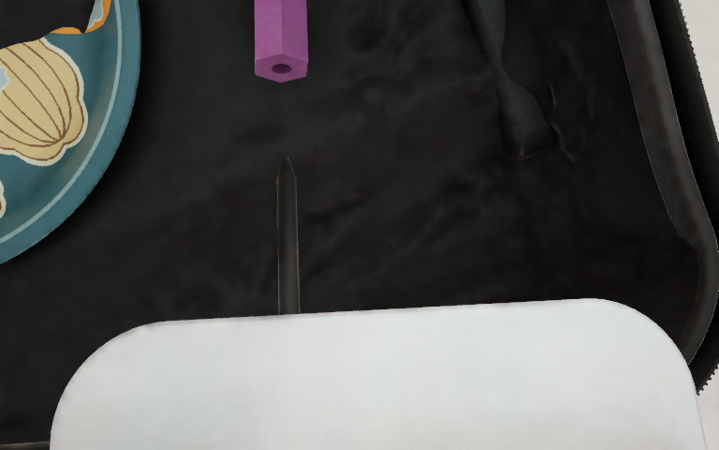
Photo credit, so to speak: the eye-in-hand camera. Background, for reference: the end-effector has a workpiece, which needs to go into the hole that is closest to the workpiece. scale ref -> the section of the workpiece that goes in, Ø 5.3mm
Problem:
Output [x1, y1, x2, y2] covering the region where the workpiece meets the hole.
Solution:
[190, 0, 470, 280]
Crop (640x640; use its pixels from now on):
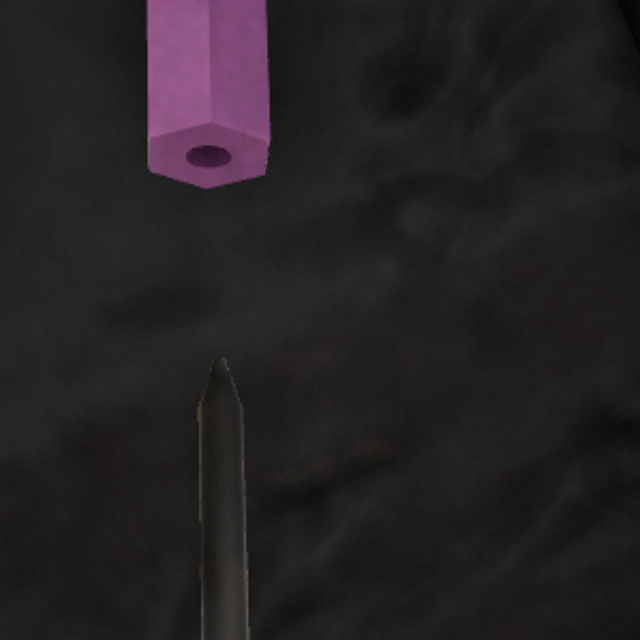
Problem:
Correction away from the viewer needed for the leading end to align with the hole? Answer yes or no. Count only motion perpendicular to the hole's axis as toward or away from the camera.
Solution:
Yes
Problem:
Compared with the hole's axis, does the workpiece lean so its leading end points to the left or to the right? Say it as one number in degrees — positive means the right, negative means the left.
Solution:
0
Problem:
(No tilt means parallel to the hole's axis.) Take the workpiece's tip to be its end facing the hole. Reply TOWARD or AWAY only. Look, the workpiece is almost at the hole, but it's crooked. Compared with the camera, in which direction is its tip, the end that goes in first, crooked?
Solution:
AWAY
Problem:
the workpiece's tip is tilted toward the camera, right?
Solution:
no
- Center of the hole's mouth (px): (208, 157)
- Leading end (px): (219, 359)
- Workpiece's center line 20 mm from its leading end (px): (222, 504)
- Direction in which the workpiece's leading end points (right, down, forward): [-0.07, -0.91, 0.42]
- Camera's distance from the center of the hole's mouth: 19.5 cm
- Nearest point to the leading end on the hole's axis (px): (213, 381)
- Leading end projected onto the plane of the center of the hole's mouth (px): (214, 126)
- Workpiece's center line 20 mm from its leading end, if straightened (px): (223, 514)
